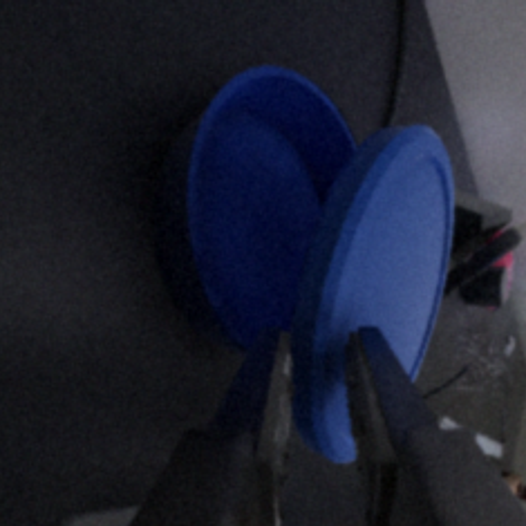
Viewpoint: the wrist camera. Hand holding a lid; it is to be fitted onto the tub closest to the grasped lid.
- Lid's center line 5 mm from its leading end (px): (393, 309)
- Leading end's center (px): (378, 306)
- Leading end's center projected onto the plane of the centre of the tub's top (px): (317, 302)
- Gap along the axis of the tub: 24.8 mm
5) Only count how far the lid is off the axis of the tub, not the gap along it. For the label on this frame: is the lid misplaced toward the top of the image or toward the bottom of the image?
Bottom
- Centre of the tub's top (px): (309, 238)
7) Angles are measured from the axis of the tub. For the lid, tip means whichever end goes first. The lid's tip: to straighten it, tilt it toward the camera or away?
Away, by 5°.
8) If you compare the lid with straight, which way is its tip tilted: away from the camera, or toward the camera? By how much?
Toward the camera, 5 degrees
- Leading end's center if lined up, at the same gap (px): (374, 233)
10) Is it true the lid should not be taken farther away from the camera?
Yes
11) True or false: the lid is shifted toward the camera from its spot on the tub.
False
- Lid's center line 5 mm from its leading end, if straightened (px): (393, 307)
